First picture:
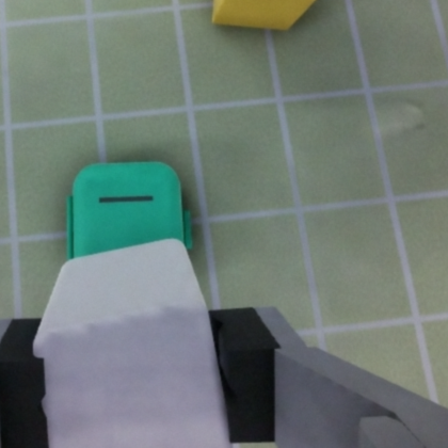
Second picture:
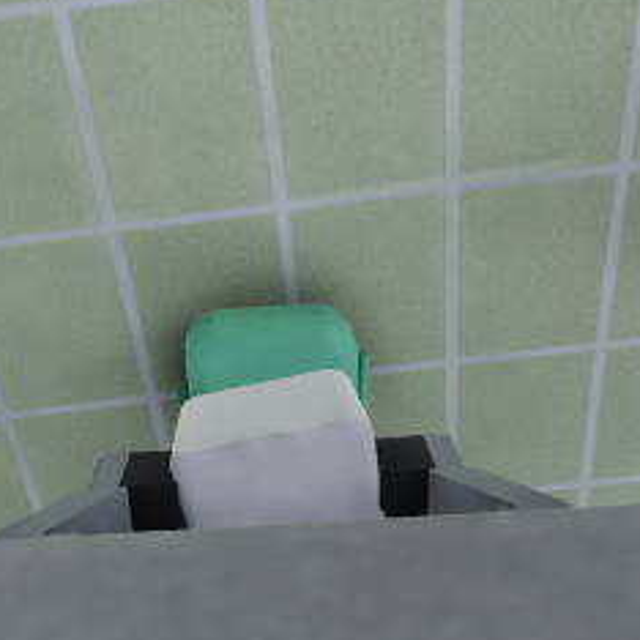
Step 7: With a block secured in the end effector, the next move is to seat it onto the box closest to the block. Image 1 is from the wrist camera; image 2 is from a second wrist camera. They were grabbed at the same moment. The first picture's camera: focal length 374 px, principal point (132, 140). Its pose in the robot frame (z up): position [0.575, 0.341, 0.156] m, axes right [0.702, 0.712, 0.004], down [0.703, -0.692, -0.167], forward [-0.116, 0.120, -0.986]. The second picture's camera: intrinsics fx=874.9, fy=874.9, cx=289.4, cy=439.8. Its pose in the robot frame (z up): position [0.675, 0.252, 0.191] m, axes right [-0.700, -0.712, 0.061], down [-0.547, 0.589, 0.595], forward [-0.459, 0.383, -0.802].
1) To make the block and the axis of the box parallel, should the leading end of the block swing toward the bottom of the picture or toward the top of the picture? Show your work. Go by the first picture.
Leading end at (131, 307)
30 mm back along its center line: (137, 386)
If it were straight, that would be at (132, 352)
The difference has a component of 34.9 px toward the bottom of the picture
At about 5.97 px/mm, that's 34.9 / 5.97 = 5.8 mm
Its rear end leans asin(5.8 / 30) = 11° that way, so its leading end points toward the top of the picture
Final answer: down
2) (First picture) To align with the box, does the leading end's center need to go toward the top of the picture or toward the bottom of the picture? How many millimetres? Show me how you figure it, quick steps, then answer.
Leading end at (131, 307), box at (127, 234)
Gap along the axis ≈ 32.3 mm
Pushed straight on, it lands at (131, 282)
Its miss has a component of 47.3 px toward the bottom of the picture
Scale that way ≈ 2.96 px/mm
Offset = 47.3 / 2.96 = 16.0 mm
Final answer: up, 16.0 mm
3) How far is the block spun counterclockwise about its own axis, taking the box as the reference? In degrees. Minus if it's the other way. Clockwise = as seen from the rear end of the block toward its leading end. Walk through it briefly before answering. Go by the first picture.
Across its leading end, its midline runs from (69, 320) to (193, 295)
Matched to the box, that would run from (68, 311) to (194, 304)
So it's rolled about 9° counterclockwise
Final answer: 9
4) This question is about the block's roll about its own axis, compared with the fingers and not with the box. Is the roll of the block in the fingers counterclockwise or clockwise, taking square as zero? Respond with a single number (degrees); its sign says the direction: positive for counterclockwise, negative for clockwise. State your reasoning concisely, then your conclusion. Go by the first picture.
Across its leading end, its midline runs from (69, 320) to (193, 295)
Square in the fingers, that would run from (68, 310) to (194, 304)
So it's rolled about 9° counterclockwise
Final answer: 9
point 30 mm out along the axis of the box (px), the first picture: (126, 243)
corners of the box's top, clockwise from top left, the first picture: (76, 171), (173, 167), (181, 301), (78, 306)
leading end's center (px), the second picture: (278, 454)
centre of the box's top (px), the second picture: (277, 425)
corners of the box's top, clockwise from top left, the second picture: (193, 347), (351, 336), (351, 493), (212, 503)
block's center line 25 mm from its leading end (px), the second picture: (280, 517)
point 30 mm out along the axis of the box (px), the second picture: (284, 507)
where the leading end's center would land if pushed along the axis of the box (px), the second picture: (271, 368)
